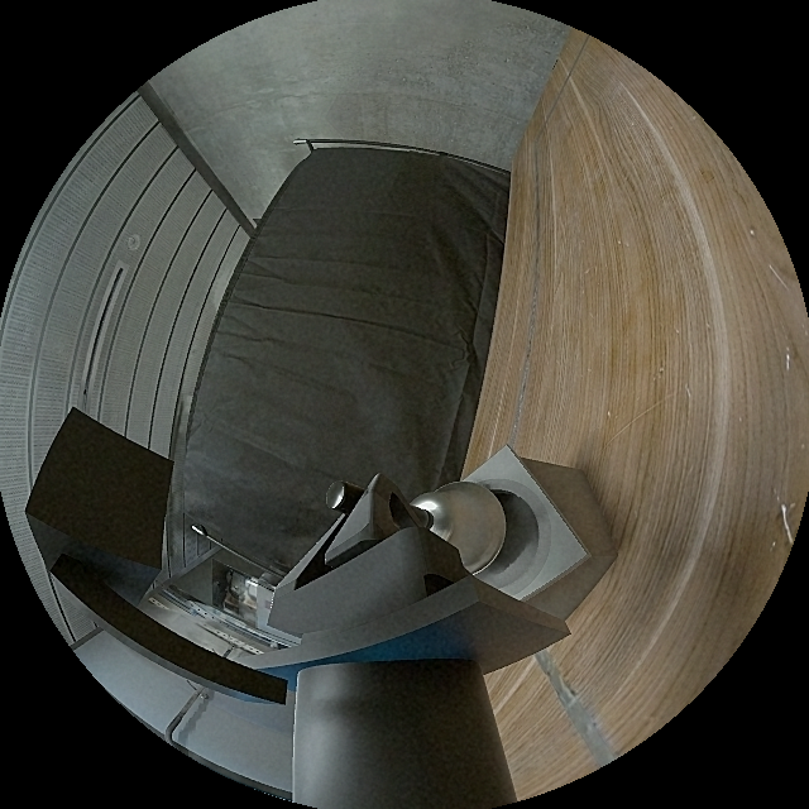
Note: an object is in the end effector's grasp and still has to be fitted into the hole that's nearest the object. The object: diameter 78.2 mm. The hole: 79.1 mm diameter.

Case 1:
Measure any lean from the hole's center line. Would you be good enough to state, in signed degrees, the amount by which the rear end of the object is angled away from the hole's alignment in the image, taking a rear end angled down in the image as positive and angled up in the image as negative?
+2°

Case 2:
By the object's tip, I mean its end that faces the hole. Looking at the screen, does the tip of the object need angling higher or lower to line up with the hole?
Lower

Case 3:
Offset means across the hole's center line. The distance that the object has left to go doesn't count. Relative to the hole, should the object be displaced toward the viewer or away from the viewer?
Toward the viewer

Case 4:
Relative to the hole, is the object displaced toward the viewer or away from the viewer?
Away from the viewer

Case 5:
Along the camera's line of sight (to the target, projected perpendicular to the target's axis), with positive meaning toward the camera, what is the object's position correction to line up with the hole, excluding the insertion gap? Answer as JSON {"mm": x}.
{"mm": 24.4}

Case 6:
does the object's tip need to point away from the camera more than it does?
no

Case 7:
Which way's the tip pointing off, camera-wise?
Away from the camera.

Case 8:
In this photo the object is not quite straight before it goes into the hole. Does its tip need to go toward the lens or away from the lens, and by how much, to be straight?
Toward the lens, 5°
